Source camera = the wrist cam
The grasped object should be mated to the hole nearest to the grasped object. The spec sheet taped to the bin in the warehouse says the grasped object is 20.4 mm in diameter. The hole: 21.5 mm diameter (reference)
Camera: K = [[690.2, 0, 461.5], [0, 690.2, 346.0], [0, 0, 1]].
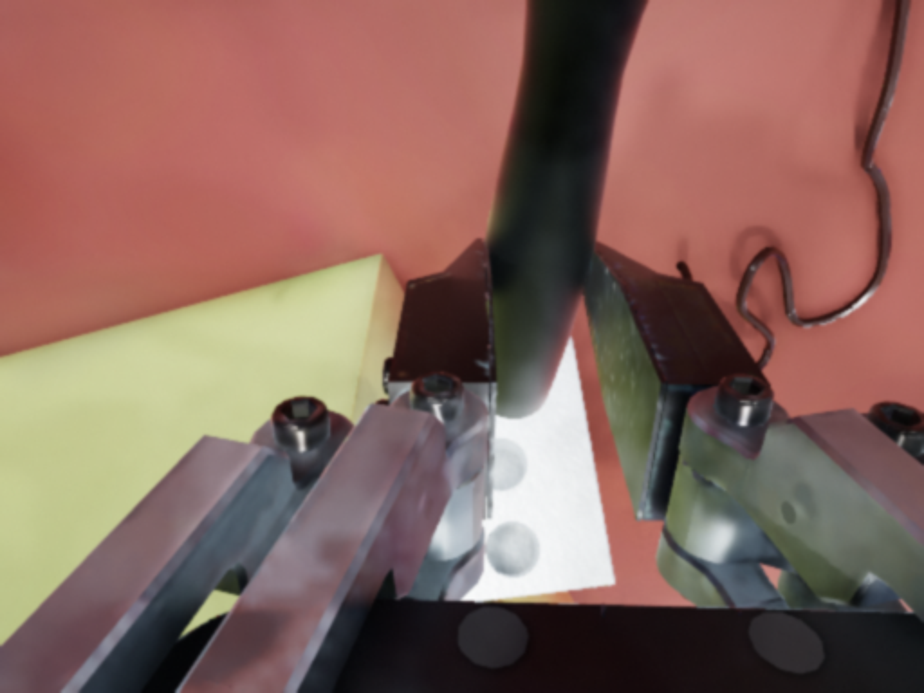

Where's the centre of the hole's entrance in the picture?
(501, 464)
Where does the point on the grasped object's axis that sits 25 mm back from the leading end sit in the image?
(519, 346)
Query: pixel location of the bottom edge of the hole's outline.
(501, 490)
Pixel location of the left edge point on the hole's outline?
(474, 464)
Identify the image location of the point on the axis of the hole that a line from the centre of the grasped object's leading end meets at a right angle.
(505, 414)
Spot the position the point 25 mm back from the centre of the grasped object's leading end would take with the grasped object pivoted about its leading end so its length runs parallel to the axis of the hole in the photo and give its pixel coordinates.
(515, 360)
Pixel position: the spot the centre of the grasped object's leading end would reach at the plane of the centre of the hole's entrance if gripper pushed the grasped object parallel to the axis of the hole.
(505, 444)
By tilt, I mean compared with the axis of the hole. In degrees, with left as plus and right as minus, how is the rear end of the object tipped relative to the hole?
-2°
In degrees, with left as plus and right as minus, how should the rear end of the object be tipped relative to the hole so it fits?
+2°
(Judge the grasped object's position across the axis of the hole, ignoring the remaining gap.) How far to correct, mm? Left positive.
2 mm
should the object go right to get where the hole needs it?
no
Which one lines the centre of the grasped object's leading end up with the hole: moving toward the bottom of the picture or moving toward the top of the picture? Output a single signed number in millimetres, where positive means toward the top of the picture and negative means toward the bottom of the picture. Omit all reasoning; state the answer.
-8
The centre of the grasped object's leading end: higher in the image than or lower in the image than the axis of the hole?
higher
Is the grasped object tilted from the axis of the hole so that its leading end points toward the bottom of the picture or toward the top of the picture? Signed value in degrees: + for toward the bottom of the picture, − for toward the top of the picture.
+8
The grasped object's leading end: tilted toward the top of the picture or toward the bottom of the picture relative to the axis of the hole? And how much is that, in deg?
8° down
